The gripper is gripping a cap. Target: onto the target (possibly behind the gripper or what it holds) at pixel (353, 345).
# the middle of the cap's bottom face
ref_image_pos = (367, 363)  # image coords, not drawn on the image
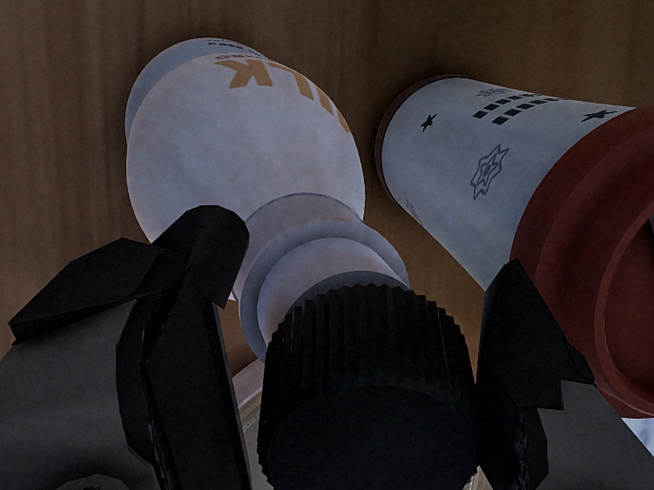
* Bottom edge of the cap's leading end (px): (366, 434)
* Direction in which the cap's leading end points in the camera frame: [-0.03, -0.59, 0.81]
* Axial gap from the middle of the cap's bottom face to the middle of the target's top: 7.0 mm
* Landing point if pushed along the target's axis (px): (355, 345)

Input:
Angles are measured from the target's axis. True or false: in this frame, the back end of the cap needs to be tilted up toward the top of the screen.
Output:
True

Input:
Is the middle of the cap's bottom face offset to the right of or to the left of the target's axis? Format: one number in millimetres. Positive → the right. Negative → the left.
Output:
0.2

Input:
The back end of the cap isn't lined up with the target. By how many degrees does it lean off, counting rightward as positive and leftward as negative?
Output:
-14°
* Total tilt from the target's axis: 21 degrees
